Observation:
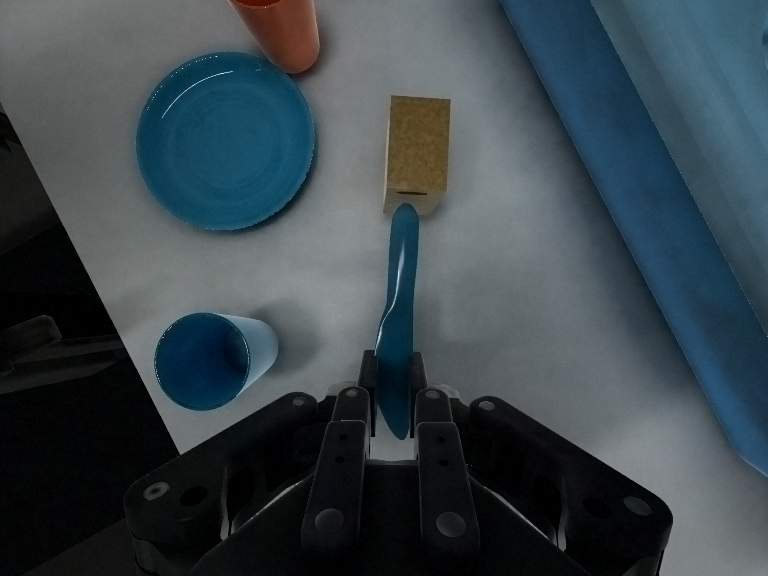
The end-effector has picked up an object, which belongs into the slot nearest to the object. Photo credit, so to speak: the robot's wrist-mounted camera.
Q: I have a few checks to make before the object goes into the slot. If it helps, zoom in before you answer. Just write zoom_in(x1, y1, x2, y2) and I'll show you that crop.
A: zoom_in(350, 130, 500, 280)
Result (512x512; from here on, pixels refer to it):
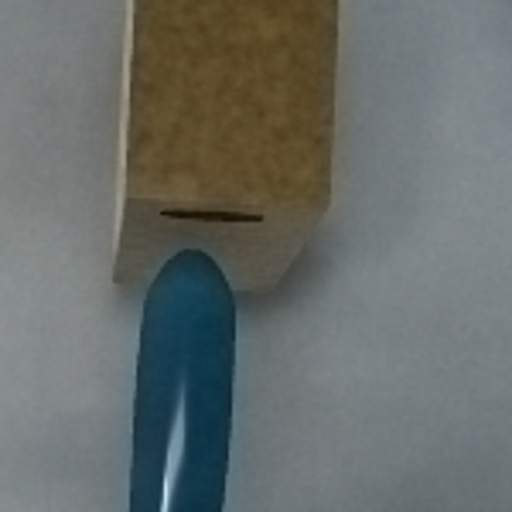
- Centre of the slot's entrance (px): (212, 215)
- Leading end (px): (192, 251)
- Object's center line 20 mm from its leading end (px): (184, 397)
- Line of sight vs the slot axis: 73°
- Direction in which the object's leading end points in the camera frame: [0.06, -1.00, 0.06]
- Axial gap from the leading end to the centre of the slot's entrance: 3.6 mm
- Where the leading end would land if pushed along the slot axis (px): (194, 225)
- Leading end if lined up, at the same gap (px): (211, 242)
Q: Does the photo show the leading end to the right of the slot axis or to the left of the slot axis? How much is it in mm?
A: 2.4 mm left
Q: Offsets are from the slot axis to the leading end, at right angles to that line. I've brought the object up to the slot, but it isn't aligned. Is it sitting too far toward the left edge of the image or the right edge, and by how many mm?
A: The left edge, 2.4 mm
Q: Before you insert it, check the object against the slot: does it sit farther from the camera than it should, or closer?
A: Farther
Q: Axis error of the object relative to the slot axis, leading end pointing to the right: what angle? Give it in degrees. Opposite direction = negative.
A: 1
